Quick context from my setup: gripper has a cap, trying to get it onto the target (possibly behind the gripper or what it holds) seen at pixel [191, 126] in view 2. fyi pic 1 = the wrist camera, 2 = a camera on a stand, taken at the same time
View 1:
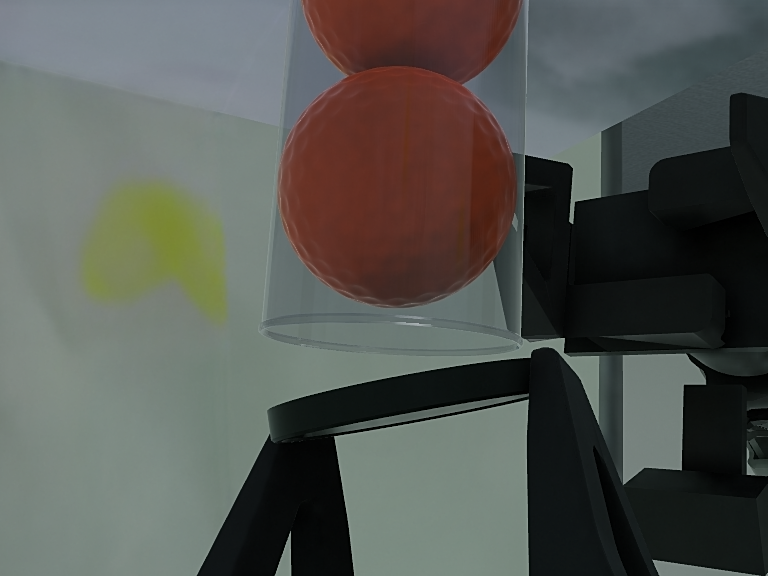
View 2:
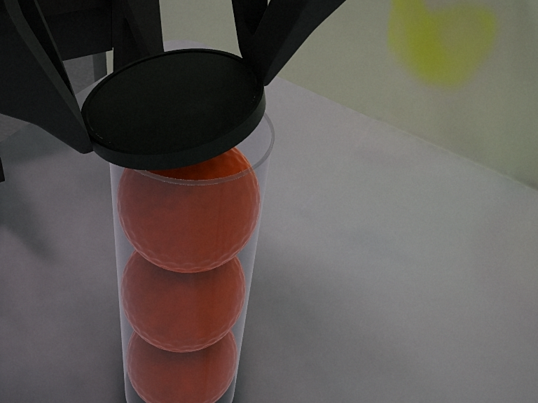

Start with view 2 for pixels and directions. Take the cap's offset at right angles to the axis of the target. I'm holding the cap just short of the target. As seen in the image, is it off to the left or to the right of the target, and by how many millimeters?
To the left, 4.3 mm
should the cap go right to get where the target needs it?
yes
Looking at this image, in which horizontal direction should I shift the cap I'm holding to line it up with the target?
To the right.
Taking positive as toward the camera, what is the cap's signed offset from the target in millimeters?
+4.8 mm
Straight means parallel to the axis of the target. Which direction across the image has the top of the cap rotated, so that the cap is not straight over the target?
Left
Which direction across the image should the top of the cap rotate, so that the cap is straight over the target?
Right
